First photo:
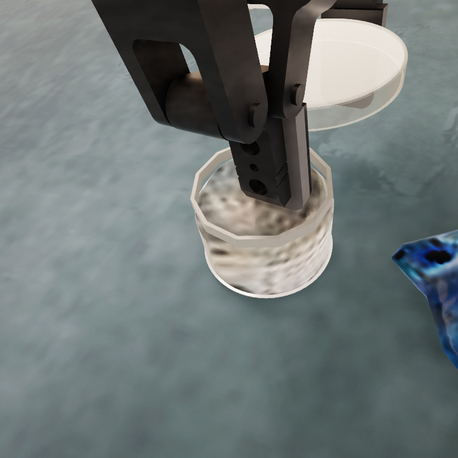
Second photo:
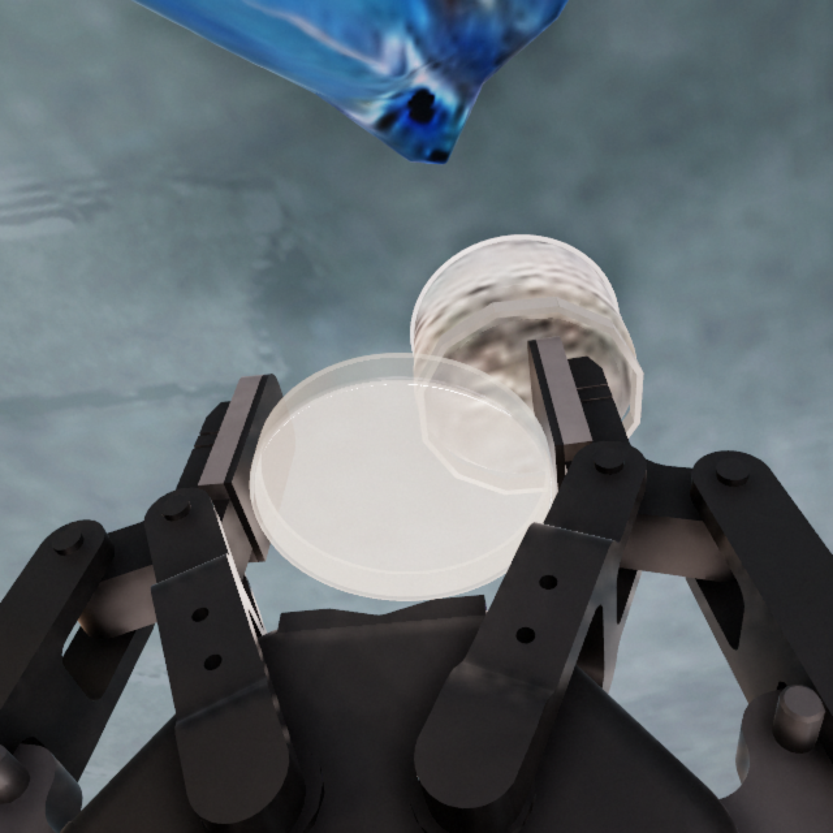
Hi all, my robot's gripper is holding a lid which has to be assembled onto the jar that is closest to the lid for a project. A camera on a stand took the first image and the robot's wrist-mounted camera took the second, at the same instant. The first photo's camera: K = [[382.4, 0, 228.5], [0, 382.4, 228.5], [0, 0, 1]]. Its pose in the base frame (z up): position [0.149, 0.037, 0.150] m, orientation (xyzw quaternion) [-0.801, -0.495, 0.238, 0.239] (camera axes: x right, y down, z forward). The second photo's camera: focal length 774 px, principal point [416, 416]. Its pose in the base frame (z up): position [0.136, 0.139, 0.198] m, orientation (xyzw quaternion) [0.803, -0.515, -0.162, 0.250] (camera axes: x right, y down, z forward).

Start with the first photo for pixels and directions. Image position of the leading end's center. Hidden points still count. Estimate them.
[310, 79]
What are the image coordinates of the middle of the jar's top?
[260, 183]
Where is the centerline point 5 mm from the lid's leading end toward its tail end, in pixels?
[310, 65]
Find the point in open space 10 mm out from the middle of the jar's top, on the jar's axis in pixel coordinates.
[258, 163]
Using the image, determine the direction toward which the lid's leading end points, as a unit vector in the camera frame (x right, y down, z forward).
[0.17, 0.65, 0.74]
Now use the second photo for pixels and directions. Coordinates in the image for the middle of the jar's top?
[529, 408]
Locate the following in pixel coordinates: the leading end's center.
[403, 476]
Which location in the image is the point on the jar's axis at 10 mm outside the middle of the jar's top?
[535, 433]
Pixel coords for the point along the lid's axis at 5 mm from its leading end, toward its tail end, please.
[402, 493]
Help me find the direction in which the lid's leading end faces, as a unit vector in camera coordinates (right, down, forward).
[0.02, -0.61, 0.79]
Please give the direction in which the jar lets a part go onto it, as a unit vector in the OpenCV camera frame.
[0.00, -0.57, 0.82]
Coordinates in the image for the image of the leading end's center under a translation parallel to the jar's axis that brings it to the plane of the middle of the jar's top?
[405, 402]
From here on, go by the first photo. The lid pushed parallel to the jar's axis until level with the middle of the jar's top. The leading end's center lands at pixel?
[308, 141]
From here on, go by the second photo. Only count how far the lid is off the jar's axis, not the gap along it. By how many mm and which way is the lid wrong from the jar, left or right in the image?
28.1 mm left
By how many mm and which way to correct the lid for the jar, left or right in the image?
28.1 mm right
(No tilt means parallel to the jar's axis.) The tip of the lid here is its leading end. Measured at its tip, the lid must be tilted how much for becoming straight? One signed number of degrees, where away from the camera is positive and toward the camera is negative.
+3°
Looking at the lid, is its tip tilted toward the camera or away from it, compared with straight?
toward
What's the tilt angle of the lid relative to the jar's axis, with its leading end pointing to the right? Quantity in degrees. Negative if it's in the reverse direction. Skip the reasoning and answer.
1
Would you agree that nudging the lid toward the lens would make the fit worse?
Yes
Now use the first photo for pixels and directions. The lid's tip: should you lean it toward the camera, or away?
away
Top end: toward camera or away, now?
away
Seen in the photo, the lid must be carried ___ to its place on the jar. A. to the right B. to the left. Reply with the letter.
B
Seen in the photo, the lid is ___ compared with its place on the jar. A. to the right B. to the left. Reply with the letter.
A
